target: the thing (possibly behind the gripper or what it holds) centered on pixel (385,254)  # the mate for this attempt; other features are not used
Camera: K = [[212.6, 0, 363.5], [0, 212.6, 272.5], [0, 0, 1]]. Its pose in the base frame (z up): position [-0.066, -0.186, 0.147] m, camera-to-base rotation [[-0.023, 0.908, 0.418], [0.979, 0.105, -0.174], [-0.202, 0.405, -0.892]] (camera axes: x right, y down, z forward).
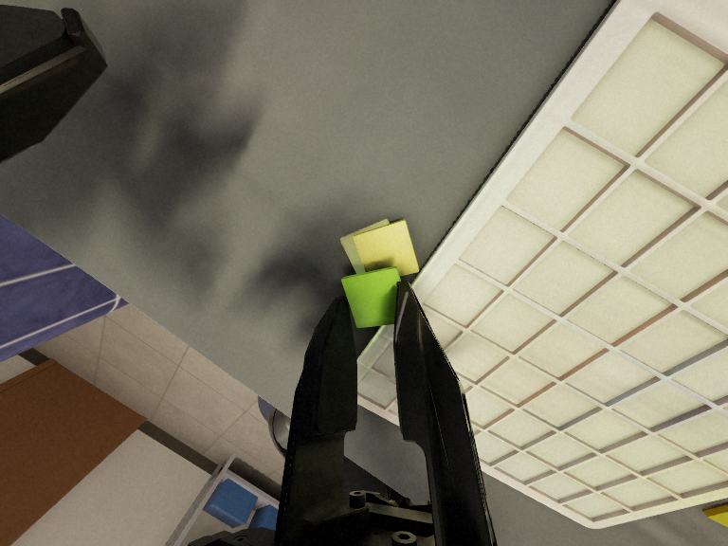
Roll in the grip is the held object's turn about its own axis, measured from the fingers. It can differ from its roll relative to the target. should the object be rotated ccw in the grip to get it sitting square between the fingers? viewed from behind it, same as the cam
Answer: yes
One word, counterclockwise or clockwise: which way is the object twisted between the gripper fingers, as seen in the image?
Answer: clockwise
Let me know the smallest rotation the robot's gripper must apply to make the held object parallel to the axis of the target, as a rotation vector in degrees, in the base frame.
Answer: [-4, 5, 0]
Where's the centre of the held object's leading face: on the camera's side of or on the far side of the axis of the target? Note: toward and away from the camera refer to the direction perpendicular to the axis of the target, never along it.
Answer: Far side
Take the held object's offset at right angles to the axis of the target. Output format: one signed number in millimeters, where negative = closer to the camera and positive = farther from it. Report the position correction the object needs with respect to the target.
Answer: -17.4
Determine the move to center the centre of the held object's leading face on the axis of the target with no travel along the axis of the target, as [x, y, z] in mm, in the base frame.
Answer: [-17.4, 1.9, 0.0]
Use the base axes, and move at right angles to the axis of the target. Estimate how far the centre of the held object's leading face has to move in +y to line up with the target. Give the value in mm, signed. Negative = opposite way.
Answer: 1.9
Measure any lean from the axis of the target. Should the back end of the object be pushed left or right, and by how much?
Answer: Right, 5°
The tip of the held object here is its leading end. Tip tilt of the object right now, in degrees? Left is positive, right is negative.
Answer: -5°
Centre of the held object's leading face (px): (376, 297)
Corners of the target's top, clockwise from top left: (351, 236), (405, 219), (419, 272), (369, 283)
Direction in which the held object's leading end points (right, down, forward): [0.27, -0.31, 0.91]
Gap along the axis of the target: 13.1 mm
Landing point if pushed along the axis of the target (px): (380, 285)
